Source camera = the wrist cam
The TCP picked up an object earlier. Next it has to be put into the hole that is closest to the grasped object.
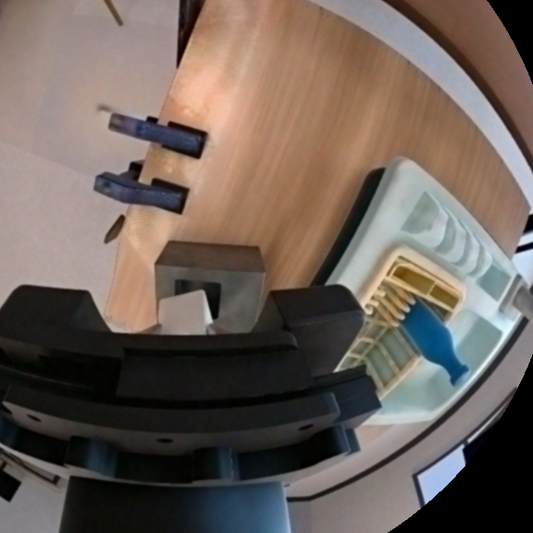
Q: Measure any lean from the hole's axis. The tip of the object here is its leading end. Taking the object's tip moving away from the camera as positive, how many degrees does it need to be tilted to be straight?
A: -14°
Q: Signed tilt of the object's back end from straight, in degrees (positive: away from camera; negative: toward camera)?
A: -14°
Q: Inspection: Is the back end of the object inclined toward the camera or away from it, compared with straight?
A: The back end is inclined 14° toward the camera.
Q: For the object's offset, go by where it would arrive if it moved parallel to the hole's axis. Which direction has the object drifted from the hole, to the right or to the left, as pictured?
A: It has drifted to the left.
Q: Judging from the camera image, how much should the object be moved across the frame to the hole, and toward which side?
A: 5.3 mm toward the right
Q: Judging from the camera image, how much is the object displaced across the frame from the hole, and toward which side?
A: 5.3 mm toward the left
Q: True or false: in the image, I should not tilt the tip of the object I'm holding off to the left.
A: True
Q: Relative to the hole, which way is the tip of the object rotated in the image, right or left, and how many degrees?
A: Left, 7 degrees
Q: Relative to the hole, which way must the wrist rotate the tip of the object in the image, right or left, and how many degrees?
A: Right, 7 degrees
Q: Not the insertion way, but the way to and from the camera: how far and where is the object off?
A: 3.9 mm too far from the camera
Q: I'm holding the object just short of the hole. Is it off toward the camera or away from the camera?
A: It's off away from the camera.
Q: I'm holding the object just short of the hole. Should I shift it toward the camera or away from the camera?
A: I should shift it toward the camera.
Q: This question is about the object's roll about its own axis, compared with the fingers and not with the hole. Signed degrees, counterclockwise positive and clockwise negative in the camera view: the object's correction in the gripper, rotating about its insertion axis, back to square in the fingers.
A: -14°
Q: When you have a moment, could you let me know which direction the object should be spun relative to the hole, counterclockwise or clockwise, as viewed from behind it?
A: Clockwise
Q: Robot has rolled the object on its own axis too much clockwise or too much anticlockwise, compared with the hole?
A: anticlockwise
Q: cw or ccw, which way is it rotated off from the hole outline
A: ccw
